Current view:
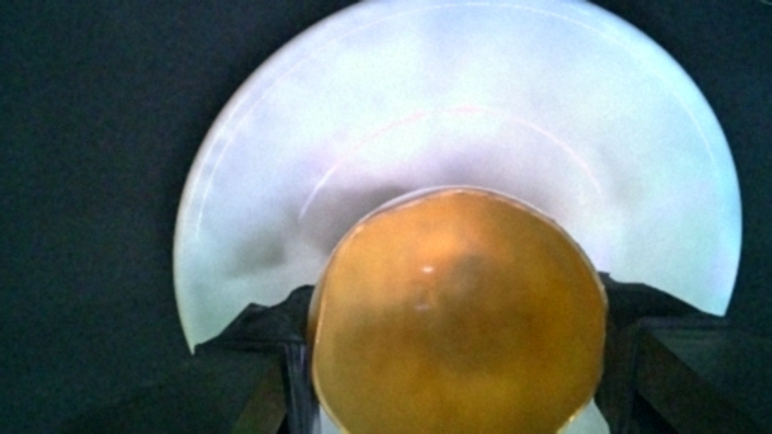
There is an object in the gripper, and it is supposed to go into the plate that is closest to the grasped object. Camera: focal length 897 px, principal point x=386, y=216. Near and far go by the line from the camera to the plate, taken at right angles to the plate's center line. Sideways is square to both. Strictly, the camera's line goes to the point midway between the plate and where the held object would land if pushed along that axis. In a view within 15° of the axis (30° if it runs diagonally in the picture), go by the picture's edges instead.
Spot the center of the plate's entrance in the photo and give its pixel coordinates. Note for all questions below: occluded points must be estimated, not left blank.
x=463, y=275

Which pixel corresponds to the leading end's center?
x=427, y=285

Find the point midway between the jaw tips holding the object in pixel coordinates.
x=450, y=294

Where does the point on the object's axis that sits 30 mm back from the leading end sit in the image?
x=462, y=343

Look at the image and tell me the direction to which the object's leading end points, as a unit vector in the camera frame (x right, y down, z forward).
[-0.12, -0.20, 0.97]

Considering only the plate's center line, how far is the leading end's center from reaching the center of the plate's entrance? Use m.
0.0003 m

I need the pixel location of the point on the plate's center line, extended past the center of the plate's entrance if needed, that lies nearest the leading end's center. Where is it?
x=463, y=276

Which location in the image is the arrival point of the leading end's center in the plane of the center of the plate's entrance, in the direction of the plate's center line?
x=427, y=284

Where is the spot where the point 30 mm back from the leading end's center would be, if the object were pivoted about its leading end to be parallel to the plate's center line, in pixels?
x=460, y=379

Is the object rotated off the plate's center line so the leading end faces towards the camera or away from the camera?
Away

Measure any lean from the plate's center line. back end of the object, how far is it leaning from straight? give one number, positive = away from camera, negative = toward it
-10°

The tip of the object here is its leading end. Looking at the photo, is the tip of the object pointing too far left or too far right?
It's pointing too far left.

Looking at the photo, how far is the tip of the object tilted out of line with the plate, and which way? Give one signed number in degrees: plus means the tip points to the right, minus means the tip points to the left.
-4°
